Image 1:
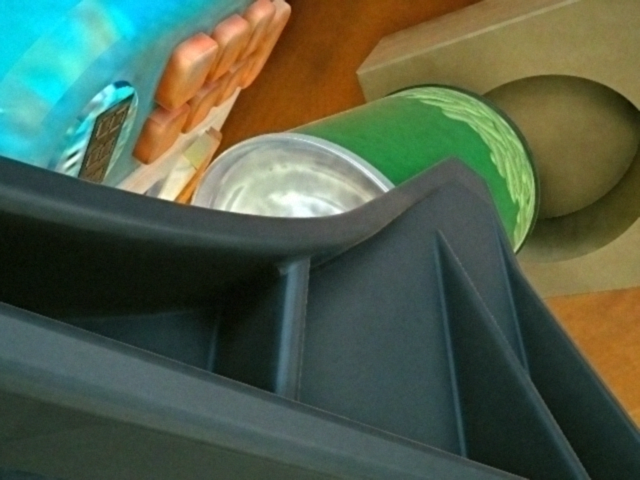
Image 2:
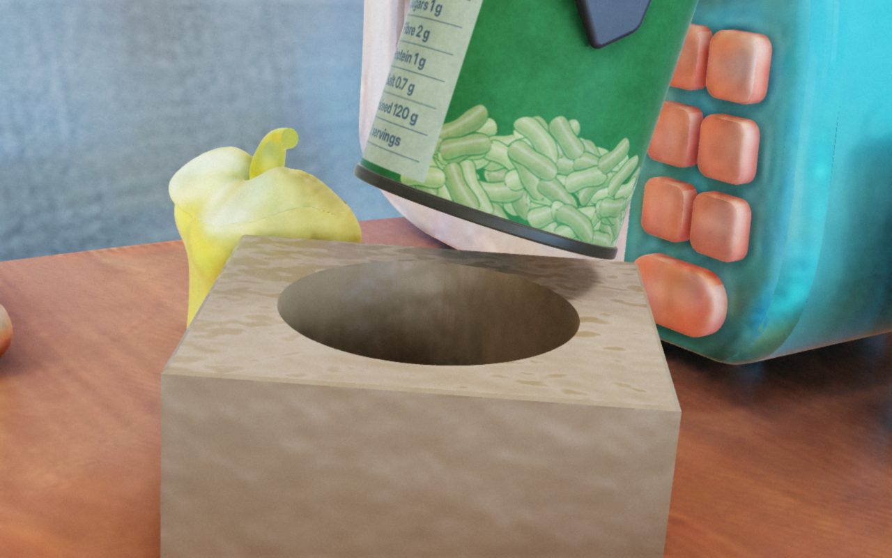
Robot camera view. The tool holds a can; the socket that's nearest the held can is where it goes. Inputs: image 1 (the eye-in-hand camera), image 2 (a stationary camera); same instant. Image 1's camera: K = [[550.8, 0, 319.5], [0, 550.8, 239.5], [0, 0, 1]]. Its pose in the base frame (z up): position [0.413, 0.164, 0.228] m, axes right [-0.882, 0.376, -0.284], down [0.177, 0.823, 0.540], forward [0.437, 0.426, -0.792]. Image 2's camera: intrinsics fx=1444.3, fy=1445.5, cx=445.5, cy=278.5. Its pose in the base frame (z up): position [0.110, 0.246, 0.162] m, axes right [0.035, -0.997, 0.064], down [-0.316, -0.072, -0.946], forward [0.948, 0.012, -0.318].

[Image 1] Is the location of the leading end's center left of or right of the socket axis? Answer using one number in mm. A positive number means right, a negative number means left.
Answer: -33.8

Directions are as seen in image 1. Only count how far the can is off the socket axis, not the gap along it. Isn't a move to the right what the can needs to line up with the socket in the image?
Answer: Yes

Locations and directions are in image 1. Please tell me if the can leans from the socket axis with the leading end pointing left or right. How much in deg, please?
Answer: 15 degrees right

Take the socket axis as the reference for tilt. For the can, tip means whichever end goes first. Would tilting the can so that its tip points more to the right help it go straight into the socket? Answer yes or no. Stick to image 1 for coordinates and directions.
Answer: no

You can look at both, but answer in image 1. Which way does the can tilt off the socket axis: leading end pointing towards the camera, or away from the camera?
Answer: Away

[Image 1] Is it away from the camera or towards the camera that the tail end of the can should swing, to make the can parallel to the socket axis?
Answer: Away
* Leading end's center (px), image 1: (432, 188)
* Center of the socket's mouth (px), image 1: (538, 178)
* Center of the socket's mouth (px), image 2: (428, 308)
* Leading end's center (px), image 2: (483, 216)
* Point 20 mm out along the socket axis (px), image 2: (434, 225)
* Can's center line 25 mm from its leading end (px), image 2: (515, 120)
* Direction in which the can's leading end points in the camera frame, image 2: [-0.31, 0.94, 0.12]
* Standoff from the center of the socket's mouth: 14.1 mm
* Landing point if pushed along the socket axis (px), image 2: (479, 269)
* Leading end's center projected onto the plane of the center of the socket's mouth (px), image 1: (437, 170)
